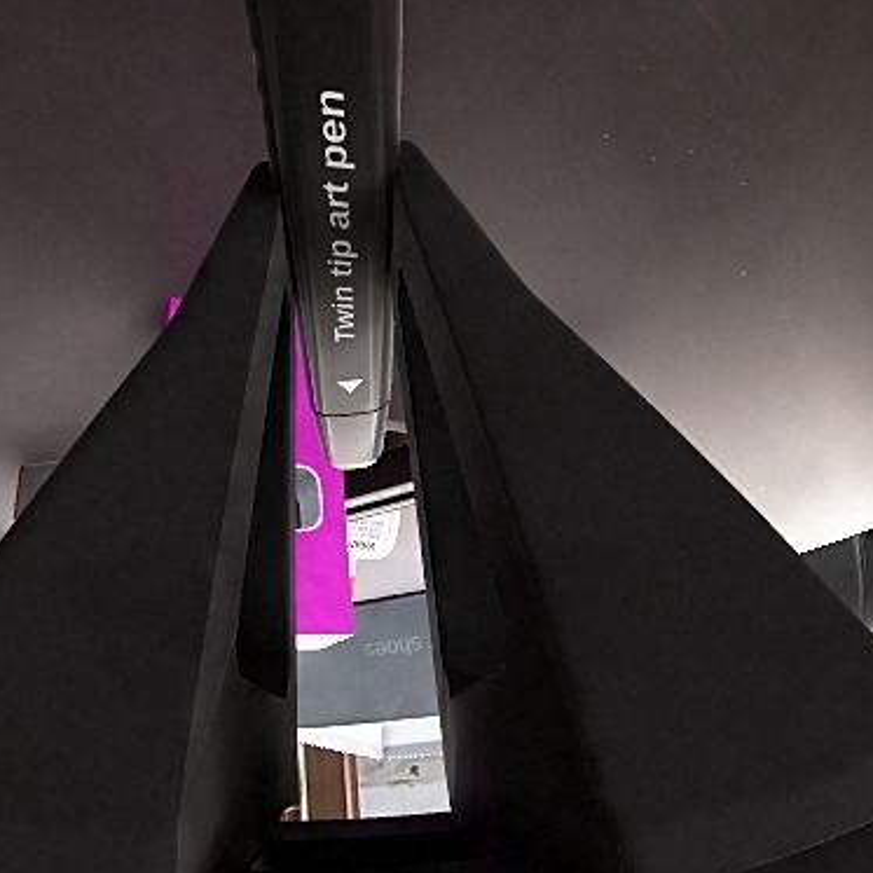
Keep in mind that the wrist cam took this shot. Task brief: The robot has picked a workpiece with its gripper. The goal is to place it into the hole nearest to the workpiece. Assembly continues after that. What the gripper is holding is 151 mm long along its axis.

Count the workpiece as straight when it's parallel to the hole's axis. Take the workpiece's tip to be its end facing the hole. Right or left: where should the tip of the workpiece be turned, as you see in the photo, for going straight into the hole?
left
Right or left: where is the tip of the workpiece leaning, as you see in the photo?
right
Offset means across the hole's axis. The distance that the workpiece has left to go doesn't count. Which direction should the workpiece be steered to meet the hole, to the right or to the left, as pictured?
It should be steered to the left.
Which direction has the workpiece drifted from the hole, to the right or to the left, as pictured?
It has drifted to the right.
